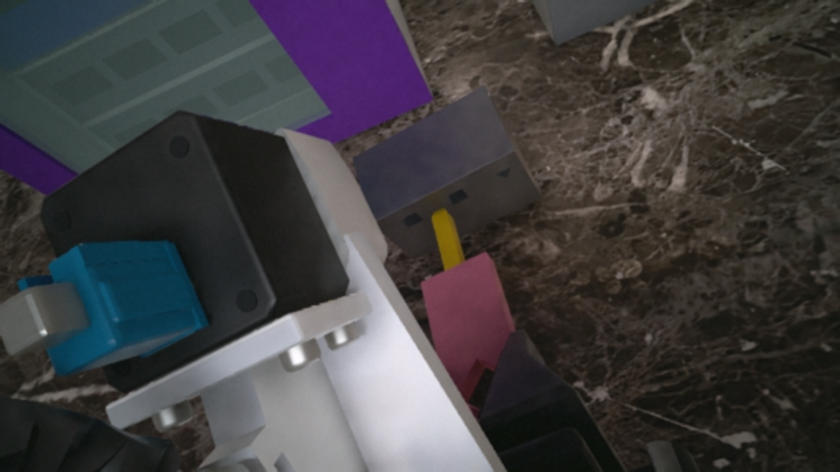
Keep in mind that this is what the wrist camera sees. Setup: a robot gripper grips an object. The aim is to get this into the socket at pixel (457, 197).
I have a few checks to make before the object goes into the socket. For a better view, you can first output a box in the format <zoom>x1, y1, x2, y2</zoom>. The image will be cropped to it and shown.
<zoom>360, 160, 500, 300</zoom>
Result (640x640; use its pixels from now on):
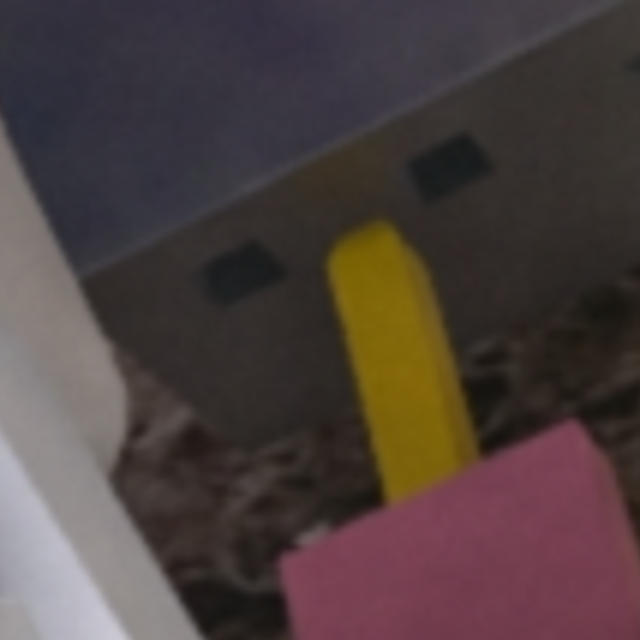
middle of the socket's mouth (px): x=444, y=169
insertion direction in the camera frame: [-0.26, -0.82, 0.52]

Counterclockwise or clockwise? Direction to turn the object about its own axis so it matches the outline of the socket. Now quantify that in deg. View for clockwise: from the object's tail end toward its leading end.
Unclear from this view: somewhere between 15° clockwise and 18° counterclockwise. I'd look again from closer, or from another side.
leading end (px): x=370, y=242
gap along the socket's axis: 0.37 cm
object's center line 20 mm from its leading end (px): x=415, y=409

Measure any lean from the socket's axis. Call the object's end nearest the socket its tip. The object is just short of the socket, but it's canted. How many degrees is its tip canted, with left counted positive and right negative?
-3°
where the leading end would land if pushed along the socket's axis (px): x=359, y=210
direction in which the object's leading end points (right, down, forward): [-0.17, -0.74, 0.65]

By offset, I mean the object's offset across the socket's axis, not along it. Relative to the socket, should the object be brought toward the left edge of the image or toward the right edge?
It should be brought toward the right edge.

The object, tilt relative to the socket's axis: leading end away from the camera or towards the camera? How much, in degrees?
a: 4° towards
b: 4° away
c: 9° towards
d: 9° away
d

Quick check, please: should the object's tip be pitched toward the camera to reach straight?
Yes
